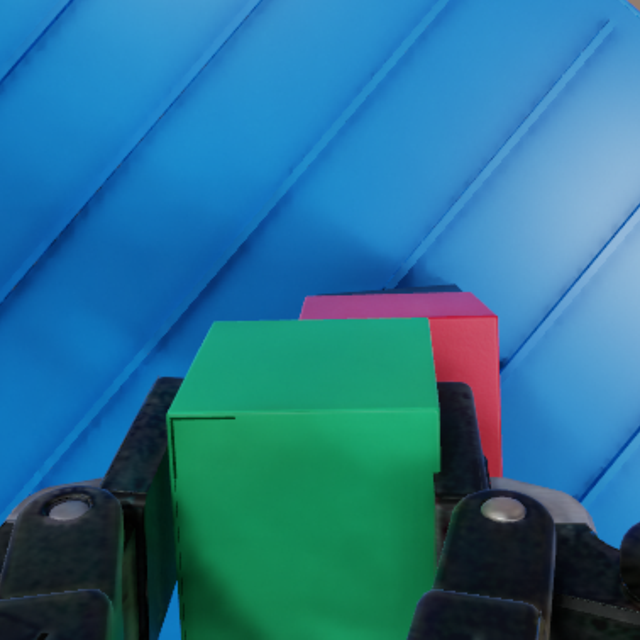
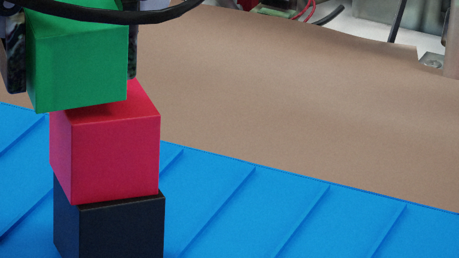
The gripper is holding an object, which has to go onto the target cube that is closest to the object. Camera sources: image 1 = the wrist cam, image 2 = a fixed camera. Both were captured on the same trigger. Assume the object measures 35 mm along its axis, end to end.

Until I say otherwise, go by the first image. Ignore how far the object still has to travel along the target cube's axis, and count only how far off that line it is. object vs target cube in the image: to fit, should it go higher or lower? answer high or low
low
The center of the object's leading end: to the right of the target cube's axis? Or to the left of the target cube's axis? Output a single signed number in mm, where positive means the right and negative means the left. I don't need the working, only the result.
-13.3
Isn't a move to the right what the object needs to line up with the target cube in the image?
Yes
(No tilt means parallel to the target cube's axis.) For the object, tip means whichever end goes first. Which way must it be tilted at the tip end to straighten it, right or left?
left
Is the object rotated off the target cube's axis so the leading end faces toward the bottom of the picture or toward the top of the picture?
Up
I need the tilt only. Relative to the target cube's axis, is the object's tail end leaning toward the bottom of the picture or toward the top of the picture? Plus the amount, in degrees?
11 deg down
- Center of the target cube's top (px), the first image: [400, 419]
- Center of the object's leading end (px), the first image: [324, 420]
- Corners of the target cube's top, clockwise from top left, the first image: [296, 320], [499, 314], [505, 518], [301, 525]
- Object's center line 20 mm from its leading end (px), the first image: [315, 480]
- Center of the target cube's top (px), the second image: [104, 99]
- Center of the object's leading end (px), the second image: [69, 79]
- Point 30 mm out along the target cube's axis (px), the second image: [105, 28]
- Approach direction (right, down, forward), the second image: [-0.05, 0.89, 0.46]
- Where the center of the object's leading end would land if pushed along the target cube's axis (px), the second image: [69, 100]
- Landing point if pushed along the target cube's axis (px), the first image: [325, 408]
